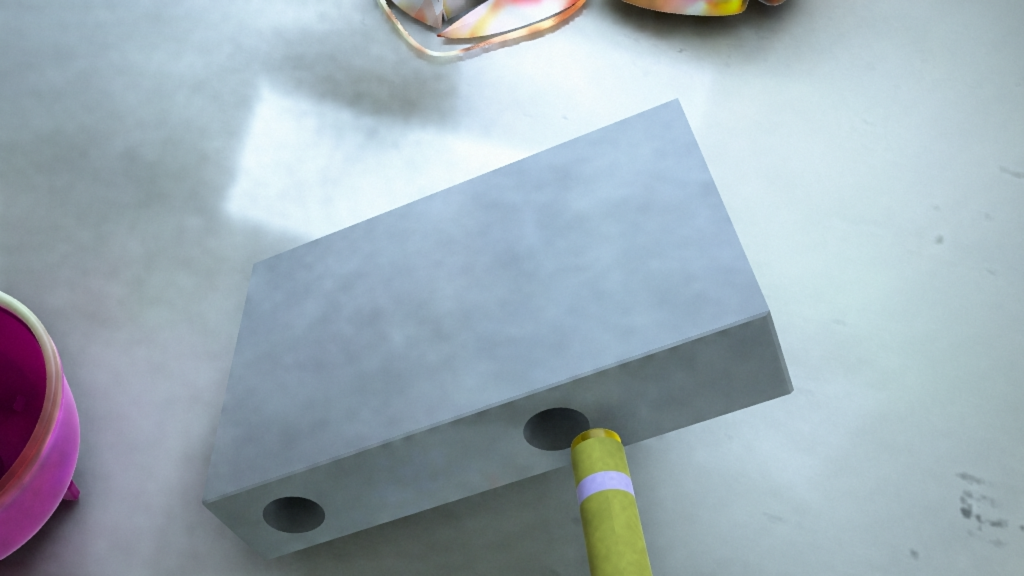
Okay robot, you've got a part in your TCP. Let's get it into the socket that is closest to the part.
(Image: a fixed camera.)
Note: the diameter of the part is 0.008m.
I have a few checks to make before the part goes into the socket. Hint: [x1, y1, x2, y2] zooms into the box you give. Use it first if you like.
[490, 306, 760, 576]
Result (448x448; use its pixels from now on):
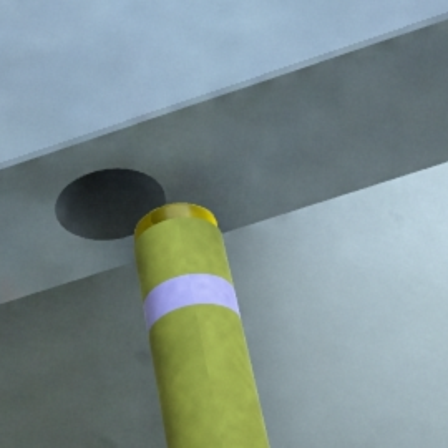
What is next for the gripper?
Move the part 5.5 mm left and 1.9 mm away from the camera. Then push it straight in.
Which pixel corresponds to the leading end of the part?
x=174, y=226
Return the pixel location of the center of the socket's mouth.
x=110, y=205
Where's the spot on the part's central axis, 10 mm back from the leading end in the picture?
x=192, y=318
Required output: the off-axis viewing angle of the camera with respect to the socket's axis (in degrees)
50°
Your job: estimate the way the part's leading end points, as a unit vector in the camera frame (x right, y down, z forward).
[-0.09, -0.67, 0.73]
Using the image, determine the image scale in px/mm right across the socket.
10.6
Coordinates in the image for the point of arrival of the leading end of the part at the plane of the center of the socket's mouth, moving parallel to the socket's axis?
x=166, y=182
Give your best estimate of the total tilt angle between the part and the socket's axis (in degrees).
2°
